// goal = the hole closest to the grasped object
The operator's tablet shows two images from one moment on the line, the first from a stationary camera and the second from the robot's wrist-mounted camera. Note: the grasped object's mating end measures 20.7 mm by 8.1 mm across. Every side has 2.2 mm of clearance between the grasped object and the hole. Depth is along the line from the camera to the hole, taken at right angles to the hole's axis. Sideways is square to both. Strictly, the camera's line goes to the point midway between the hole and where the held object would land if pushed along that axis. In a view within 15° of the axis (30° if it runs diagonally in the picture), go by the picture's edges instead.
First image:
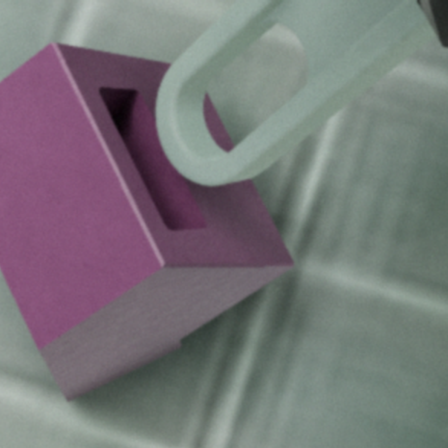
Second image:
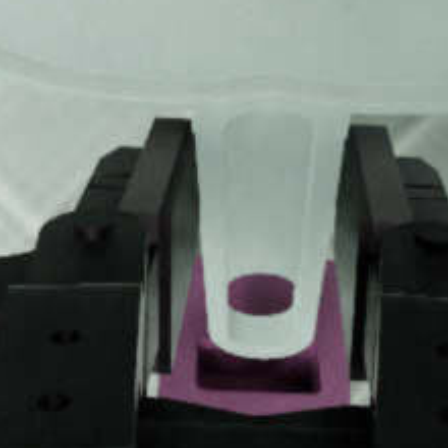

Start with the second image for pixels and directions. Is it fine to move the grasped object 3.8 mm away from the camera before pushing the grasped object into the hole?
No. That move goes the wrong way. Swing the grasped object's back end 12.1 degrees away from the camera, pivoting on its leading end. Move the grasped object 3.8 mm toward the camera. Then slide it straight in.
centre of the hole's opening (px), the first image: (153, 158)
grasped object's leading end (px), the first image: (177, 150)
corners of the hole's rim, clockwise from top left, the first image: (94, 84), (139, 90), (210, 231), (167, 229)
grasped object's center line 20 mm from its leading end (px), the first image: (264, 75)
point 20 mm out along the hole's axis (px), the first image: (255, 85)
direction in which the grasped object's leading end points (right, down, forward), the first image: [-0.62, 0.48, 0.63]
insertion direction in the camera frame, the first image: [-0.75, 0.48, 0.46]
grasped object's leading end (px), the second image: (258, 342)
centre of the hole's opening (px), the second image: (257, 365)
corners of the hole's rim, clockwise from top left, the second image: (197, 337), (319, 341), (321, 394), (193, 389)
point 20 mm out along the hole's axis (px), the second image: (262, 298)
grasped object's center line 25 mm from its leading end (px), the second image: (261, 280)
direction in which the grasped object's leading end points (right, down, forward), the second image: [-0.03, 0.65, 0.76]
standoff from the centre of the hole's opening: 2.4 mm
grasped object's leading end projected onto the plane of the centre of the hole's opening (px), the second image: (257, 349)
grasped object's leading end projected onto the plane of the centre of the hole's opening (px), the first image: (165, 159)

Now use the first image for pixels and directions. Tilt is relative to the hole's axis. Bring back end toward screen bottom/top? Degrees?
Toward screen bottom, 4.7°

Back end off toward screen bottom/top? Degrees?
Toward screen top, 4.7°
